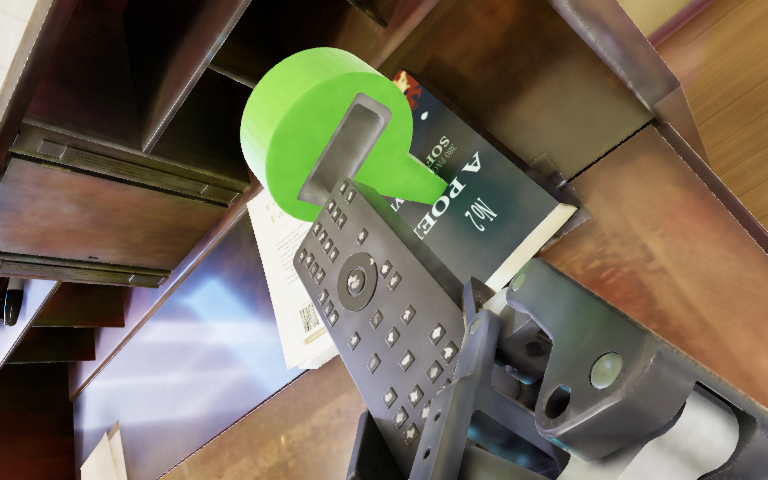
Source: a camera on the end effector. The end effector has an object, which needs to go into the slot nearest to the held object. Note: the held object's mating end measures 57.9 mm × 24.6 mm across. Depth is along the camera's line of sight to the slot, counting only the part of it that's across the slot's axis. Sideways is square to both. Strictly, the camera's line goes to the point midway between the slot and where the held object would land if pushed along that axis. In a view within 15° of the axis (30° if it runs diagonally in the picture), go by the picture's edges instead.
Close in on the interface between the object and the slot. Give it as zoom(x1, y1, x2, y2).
zoom(180, 30, 630, 480)
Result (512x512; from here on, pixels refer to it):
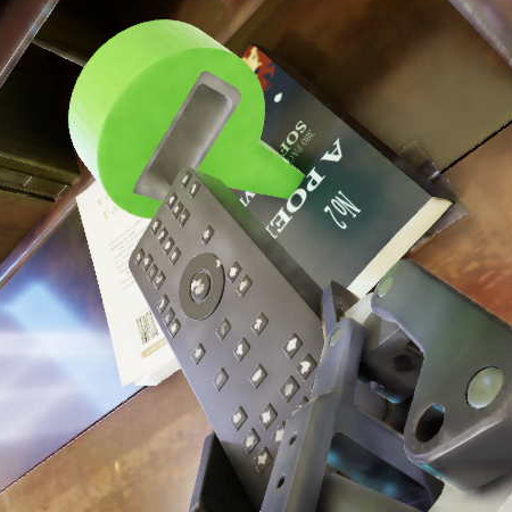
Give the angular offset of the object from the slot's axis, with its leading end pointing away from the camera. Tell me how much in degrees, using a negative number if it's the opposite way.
8
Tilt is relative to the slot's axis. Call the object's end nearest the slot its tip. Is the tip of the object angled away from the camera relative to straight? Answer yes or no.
yes
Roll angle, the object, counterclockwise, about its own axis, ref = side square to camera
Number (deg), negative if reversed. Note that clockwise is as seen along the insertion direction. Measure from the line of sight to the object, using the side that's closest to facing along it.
30
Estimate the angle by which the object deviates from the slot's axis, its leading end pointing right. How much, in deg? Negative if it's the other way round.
2
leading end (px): (172,220)
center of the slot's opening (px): (188,142)
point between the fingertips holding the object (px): (288,370)
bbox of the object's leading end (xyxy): [126, 165, 219, 269]
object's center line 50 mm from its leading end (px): (218,285)
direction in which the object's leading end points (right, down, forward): [-0.45, -0.55, 0.70]
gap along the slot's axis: 34.5 mm
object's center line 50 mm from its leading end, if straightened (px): (229,289)
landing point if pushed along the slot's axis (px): (140,181)
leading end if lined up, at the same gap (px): (223,177)
